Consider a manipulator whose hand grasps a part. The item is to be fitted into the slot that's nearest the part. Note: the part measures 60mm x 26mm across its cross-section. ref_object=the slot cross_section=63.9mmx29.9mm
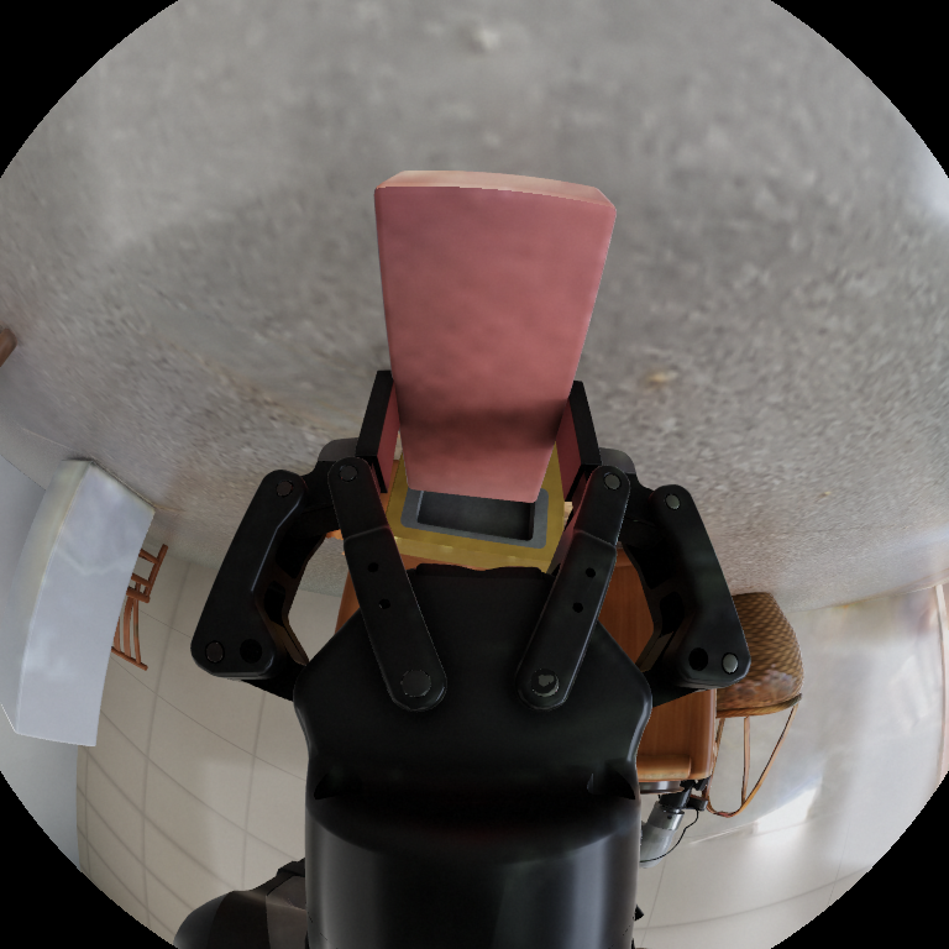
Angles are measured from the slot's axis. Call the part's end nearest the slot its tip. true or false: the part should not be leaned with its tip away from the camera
false
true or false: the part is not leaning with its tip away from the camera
true
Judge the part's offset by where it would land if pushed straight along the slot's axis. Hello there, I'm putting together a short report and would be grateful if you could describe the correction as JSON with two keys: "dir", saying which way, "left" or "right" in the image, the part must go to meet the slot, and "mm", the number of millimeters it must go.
{"dir": "right", "mm": 5.2}
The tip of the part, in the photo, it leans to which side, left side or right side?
right
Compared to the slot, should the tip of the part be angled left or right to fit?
Left.
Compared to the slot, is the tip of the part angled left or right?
Right.
